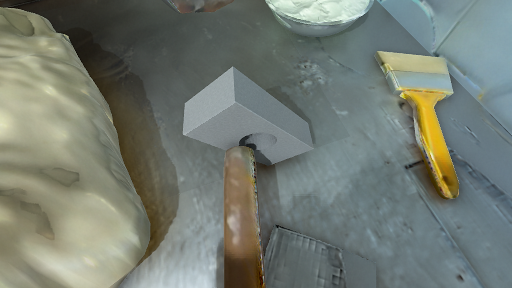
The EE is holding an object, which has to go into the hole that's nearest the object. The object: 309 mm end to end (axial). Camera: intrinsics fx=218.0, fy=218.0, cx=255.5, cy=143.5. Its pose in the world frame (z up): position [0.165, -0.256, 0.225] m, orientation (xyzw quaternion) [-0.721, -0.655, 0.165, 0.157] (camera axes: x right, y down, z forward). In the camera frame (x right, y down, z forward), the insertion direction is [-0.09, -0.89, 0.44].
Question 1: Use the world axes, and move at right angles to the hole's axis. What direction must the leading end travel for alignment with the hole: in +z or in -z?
+z
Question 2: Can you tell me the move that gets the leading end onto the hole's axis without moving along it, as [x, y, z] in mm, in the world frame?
[0.0, 16.9, 9.8]
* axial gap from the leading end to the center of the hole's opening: 1.5 mm
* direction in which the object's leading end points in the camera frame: [-0.08, -0.88, 0.46]
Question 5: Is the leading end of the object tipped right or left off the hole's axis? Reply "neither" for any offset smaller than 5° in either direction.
neither
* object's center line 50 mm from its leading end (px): [242, 208]
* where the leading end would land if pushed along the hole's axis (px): [239, 149]
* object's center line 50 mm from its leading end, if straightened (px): [242, 208]
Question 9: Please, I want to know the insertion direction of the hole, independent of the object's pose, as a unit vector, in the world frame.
[-1.00, 0.00, 0.00]
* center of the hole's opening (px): [258, 142]
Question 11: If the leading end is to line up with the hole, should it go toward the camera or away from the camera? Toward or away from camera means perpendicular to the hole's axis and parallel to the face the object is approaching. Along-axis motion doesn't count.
toward
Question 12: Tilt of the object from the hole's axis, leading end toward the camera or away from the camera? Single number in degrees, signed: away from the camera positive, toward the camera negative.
1
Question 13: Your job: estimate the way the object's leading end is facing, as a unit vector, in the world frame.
[-1.00, 0.01, -0.02]
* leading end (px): [239, 150]
